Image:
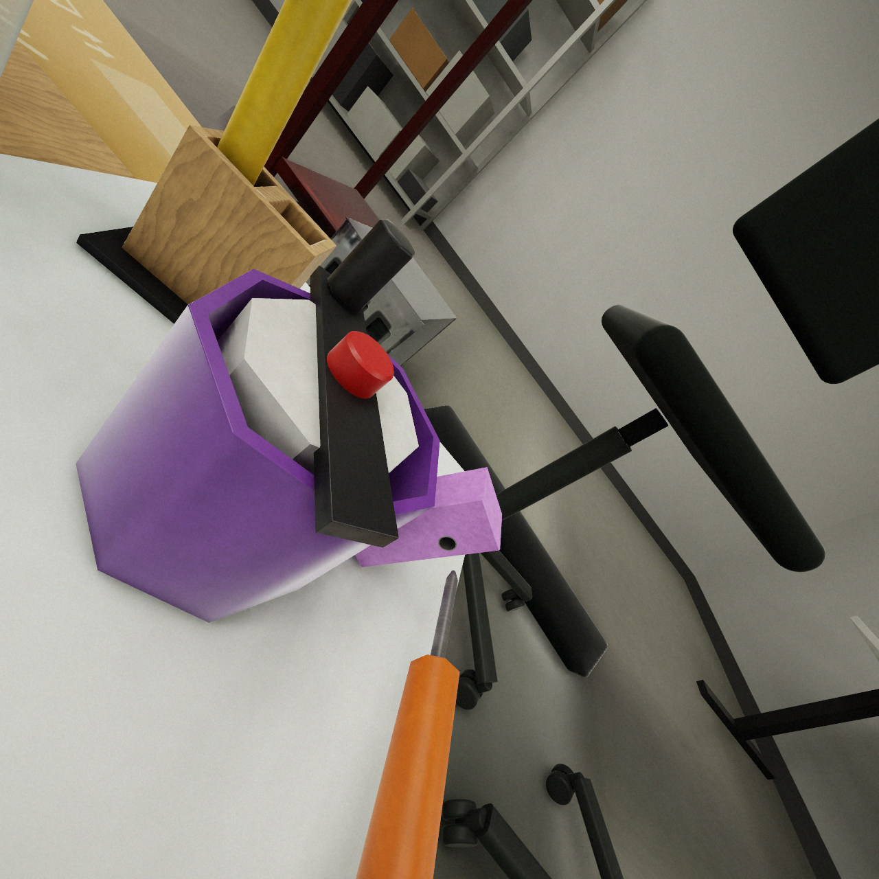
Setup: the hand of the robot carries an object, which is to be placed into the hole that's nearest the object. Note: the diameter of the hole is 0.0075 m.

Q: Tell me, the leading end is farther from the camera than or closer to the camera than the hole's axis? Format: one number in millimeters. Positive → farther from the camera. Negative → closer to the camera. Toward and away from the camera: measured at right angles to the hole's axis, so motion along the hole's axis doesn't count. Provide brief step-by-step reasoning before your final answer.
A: Leading end at (453, 571), hole at (447, 543)
Gap along the axis ≈ 10.6 mm
Pushed straight in, it lands at (457, 553)
Its miss has a component of 7.6 px farther from the camera
Scale that way ≈ 1.66 px/mm
Offset = 7.6 / 1.66 = 4.6 mm
=> 4.6

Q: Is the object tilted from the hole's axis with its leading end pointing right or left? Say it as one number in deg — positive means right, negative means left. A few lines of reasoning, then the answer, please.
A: Leading end at (453, 571)
50 mm back along its center line: (432, 685)
If it were straight, that would be at (430, 689)
The difference has a component of 0.2 px right
At about 3.19 px/mm, that's 0.2 / 3.19 = 0.1 mm
Its back end leans asin(0.1 / 50) = 0° that way
=> 0

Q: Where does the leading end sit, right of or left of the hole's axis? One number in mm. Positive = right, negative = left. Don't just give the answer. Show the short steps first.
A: Leading end at (453, 571), hole at (447, 543)
Gap along the axis ≈ 10.6 mm
Pushed straight in, it lands at (457, 553)
Its miss has a component of 11.5 px right
Scale that way ≈ 2.24 px/mm
Offset = 11.5 / 2.24 = 5.1 mm
=> 5.1

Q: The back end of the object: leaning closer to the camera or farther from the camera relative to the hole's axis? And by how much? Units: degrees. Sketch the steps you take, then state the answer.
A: If it were straight, the object would be seen about 47° from end-on
It's seen about 44° from end-on
Its back end leans 47 - 44 = 3° closer to the camera, so its leading end points farther from the camera
=> closer, 3°
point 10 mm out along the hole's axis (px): (443, 559)
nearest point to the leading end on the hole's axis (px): (443, 560)
